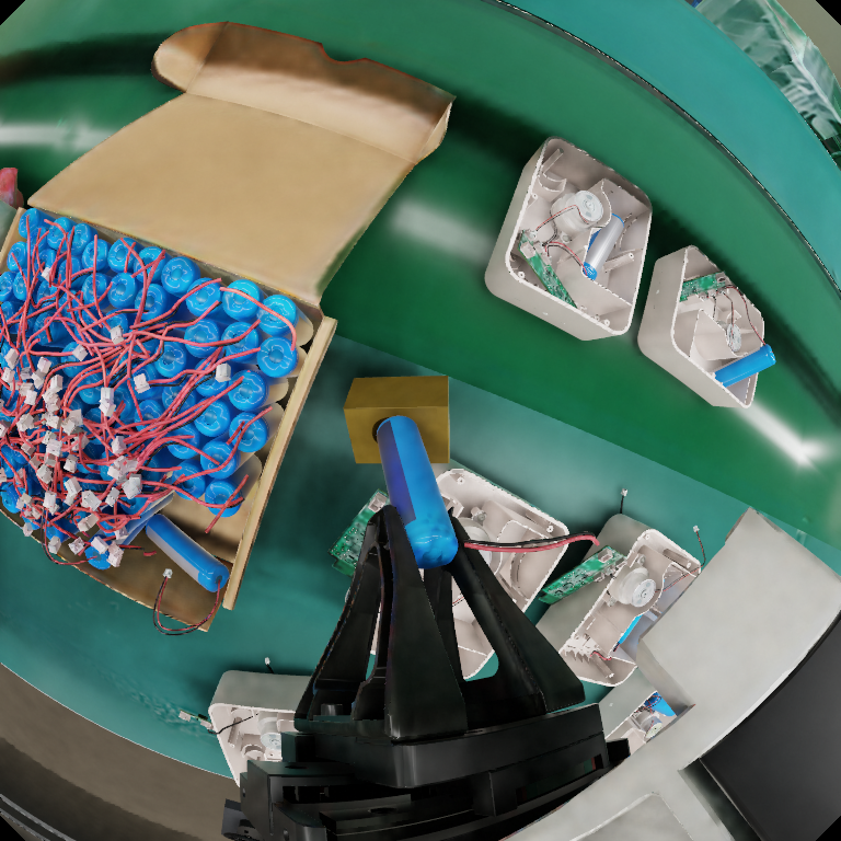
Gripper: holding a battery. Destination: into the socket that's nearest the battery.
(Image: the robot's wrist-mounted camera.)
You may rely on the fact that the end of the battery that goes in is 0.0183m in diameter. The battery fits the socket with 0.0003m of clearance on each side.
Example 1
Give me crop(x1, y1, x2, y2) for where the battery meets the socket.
crop(290, 360, 470, 540)
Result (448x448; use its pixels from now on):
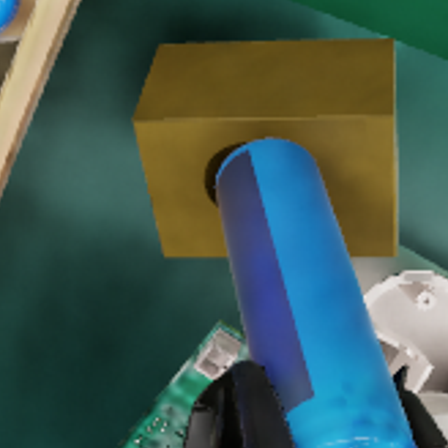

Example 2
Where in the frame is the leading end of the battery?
(266, 179)

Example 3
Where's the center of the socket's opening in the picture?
(256, 184)

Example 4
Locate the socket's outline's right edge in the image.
(309, 193)

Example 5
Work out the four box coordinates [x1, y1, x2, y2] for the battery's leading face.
[214, 135, 317, 220]

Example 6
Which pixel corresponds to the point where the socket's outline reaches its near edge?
(263, 142)

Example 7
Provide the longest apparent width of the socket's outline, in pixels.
106

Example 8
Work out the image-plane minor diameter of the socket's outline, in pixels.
79

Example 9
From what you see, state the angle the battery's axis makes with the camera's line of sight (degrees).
38

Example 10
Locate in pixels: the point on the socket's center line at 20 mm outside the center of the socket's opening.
(242, 263)

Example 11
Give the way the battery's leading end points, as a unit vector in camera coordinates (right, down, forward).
[-0.21, -0.57, 0.79]

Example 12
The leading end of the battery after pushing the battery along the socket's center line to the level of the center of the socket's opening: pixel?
(268, 168)

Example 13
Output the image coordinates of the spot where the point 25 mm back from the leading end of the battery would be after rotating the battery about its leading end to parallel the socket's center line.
(249, 282)

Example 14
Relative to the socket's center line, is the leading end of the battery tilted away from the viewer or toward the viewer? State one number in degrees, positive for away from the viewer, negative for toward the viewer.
6

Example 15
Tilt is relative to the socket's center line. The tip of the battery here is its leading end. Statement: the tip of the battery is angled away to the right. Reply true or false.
false

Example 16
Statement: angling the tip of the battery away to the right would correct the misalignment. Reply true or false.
true

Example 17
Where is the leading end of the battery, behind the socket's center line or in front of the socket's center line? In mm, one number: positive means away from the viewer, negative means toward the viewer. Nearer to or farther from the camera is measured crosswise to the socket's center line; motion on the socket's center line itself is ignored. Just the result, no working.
-4.1

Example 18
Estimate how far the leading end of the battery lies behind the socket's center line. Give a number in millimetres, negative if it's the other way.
-4.1

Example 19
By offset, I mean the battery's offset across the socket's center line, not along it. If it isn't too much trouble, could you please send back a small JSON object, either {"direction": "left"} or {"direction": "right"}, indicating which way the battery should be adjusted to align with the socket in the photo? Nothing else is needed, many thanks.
{"direction": "left"}

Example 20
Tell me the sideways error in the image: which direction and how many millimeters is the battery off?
Right, 1.6 mm
